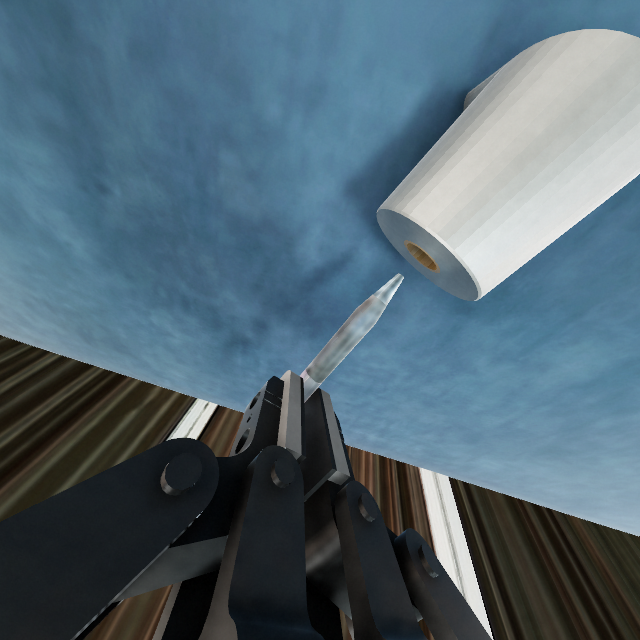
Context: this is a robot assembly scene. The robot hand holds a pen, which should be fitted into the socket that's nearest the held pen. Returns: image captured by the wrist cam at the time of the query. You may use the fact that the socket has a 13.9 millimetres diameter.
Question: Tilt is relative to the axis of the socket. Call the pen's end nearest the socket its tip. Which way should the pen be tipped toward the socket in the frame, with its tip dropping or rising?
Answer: dropping

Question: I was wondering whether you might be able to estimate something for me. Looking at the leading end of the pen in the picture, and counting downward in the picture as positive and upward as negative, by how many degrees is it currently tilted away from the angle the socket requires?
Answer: -6°

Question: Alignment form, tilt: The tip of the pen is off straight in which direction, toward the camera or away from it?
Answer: The tip is off straight by 7° away from the camera.

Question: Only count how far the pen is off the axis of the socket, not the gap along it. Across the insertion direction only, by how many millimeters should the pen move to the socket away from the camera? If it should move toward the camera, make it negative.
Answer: -2 mm

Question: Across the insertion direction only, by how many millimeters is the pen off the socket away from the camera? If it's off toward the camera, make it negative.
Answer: +2 mm

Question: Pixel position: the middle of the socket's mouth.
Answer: (421, 256)

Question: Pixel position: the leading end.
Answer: (401, 275)

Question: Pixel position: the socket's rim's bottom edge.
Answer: (435, 270)

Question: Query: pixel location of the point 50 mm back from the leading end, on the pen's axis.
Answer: (320, 368)

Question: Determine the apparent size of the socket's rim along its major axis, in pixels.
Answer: 39 px

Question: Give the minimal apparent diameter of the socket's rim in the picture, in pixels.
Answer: 10 px

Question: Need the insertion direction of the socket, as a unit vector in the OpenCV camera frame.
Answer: [0.66, -0.68, -0.31]

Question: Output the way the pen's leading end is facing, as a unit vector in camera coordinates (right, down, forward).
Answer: [0.63, -0.76, -0.17]

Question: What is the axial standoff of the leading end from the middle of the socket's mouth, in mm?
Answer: 9 mm

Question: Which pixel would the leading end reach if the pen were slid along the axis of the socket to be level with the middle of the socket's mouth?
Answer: (419, 257)

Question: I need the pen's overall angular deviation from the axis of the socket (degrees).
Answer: 9°
